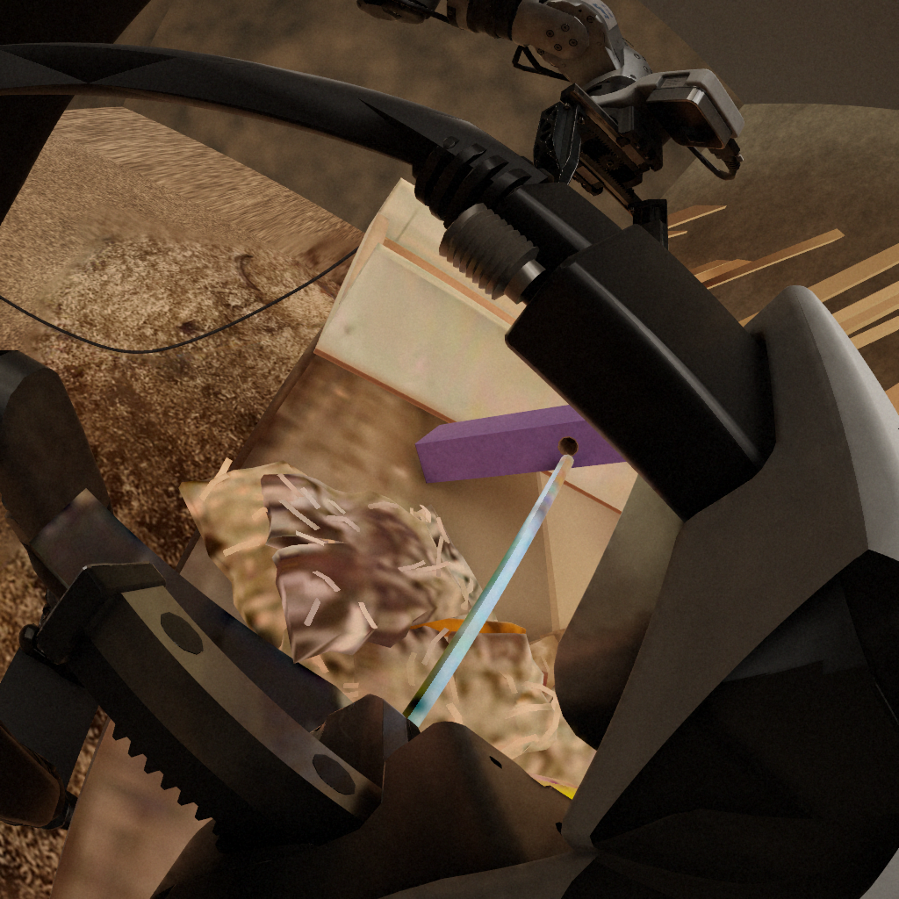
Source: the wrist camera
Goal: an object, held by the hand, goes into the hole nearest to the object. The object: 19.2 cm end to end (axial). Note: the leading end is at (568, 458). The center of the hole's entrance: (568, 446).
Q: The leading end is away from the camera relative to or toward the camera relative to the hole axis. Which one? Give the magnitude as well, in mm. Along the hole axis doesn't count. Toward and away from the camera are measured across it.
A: Away, 5.3 mm
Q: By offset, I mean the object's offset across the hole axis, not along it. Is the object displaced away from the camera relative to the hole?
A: Yes
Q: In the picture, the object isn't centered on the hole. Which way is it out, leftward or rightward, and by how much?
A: Rightward, 2.4 mm
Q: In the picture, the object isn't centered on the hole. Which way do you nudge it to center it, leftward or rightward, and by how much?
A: Leftward, 2.4 mm
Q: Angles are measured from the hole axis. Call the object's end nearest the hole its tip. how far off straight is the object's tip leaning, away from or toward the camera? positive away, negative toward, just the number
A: -7.5°
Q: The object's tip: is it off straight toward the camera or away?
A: Toward, by 7.5°.
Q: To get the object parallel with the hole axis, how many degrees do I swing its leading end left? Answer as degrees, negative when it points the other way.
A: +3.3
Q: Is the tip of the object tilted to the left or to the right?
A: The tip is tilted to the right.
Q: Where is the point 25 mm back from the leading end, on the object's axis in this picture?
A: (554, 483)
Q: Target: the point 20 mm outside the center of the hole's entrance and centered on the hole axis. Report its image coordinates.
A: (561, 461)
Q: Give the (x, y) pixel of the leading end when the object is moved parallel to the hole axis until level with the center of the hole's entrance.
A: (568, 457)
